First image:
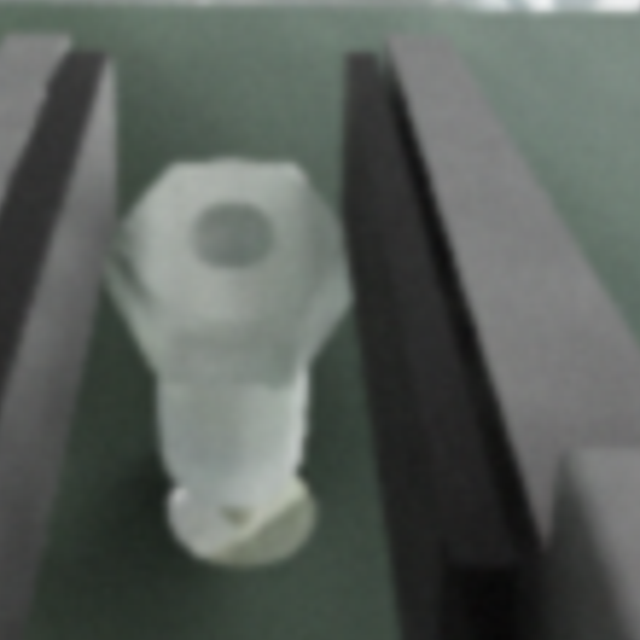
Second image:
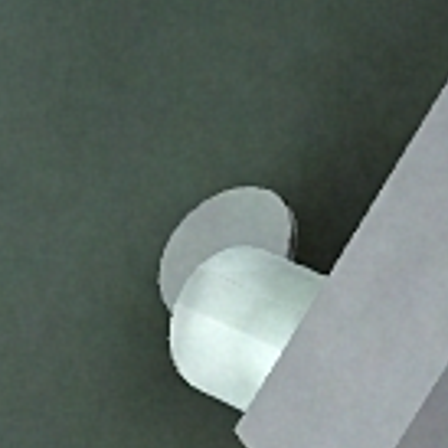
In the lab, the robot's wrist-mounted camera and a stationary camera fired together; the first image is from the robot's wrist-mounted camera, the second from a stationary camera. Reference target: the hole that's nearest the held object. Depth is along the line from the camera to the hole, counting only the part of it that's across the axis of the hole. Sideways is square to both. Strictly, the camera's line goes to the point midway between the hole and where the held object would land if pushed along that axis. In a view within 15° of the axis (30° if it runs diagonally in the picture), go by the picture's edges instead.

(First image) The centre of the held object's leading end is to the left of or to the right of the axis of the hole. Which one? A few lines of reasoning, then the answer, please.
Leading end at [231, 446], hole at [242, 504]
Gap along the axis ≈ 2.1 mm
Pushed straight in, it lands at [231, 467]
Its miss has a component of 10.6 px to the left
Scale that way ≈ 12.92 px/mm
Offset = 10.6 / 12.92 = 0.8 mm
Answer: left
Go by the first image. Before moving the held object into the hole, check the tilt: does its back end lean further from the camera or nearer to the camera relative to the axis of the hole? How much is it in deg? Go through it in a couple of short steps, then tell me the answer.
If it were straight, the held object would be seen about 45° from end-on
It's seen about 31° from end-on
Its back end leans 45 - 31 = 14° nearer to the camera, so its leading end points further from the camera
Answer: nearer, 14 degrees
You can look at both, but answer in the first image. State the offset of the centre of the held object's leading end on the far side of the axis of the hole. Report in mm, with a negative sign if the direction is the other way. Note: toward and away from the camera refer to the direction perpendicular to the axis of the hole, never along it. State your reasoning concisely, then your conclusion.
The first image: leading end at [231, 446], hole at [242, 504]
The second image: leading end at [226, 317], hole at [228, 256]
Let g be the gap along the axis, d the offset away from the first image's camera, and s the offset to the right in the first image
s ≈ -0.8 mm
In the first image it looks 4.2 mm out along the axis: 0.68 g + 0.73 d = 4.2
In the second image it looks 3.2 mm across the axis (down is positive): 0.94 d + 0.35 s = 3.2
Solving: g = 2.2 mm, d = 3.7 mm
Answer: 3.7
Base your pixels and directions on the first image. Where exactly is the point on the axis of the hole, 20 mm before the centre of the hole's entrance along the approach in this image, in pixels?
[243, 290]
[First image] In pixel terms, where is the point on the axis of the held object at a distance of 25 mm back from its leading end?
[231, 234]
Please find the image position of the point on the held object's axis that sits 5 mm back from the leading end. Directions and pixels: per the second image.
[268, 336]
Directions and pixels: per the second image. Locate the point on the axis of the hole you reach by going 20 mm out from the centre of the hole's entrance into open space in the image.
[372, 397]
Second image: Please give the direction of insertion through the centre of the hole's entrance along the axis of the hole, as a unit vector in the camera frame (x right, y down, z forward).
[-0.46, -0.47, 0.75]
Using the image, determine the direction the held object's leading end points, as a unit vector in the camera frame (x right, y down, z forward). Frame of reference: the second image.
[-0.56, -0.25, 0.79]
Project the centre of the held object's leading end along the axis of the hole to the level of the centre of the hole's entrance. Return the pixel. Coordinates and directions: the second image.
[211, 303]
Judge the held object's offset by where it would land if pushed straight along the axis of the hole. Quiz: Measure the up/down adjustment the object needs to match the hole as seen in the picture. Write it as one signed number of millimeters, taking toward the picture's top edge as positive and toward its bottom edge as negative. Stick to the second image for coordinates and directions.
+3.2 mm
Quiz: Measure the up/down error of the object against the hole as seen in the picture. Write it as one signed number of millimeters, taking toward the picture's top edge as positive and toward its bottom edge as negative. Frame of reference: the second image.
-3.2 mm
